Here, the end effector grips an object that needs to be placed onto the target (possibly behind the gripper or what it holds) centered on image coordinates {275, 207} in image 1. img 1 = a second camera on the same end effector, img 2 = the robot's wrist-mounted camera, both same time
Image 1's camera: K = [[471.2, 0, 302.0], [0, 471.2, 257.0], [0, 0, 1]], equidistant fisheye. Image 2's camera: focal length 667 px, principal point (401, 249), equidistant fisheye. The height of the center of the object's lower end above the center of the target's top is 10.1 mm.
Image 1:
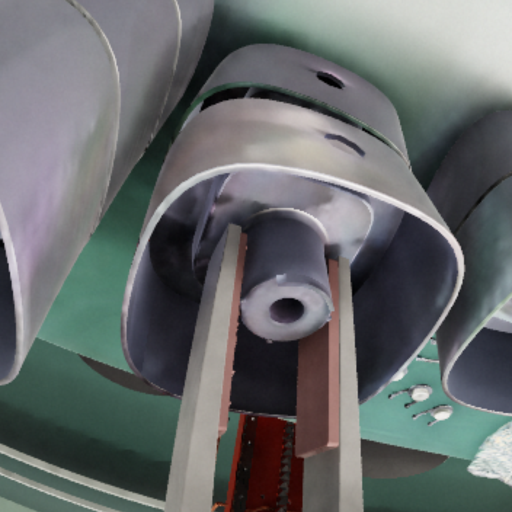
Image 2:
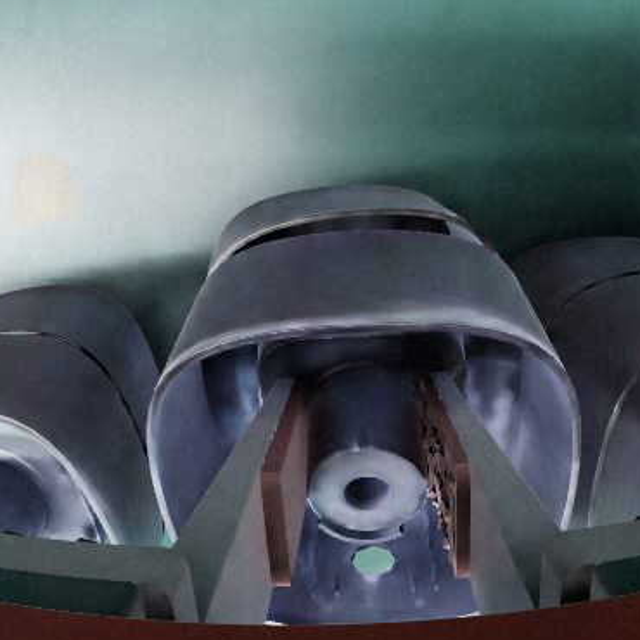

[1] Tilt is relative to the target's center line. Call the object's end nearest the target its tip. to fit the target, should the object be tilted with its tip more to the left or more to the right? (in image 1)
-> right
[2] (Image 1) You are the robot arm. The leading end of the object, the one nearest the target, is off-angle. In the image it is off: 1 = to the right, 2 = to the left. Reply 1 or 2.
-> 2
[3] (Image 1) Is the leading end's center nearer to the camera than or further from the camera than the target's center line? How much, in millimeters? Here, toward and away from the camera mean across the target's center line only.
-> further, 0.5 mm
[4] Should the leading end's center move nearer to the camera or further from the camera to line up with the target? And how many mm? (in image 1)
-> nearer, 0.5 mm
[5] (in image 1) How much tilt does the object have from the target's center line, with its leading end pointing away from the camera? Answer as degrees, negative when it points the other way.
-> 6
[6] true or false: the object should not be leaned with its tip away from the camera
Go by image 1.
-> true
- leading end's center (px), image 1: (276, 228)
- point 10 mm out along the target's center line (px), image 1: (272, 226)
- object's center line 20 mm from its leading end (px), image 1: (281, 267)
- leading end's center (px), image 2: (363, 386)
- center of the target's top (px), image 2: (362, 369)
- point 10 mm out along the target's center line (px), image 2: (368, 385)
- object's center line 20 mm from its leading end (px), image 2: (365, 438)
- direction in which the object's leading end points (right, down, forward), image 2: [-0.07, -0.39, 0.92]
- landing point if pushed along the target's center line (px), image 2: (357, 369)
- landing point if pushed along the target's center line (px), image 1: (279, 209)
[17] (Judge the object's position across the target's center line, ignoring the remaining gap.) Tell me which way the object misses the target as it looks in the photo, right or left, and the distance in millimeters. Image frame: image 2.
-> Left, 1.4 millimeters
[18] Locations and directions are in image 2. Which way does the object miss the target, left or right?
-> left
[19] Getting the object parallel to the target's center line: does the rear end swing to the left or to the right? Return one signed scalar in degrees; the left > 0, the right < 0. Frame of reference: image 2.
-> -10
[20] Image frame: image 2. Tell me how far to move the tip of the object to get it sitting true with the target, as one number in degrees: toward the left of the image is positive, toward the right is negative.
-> 10°
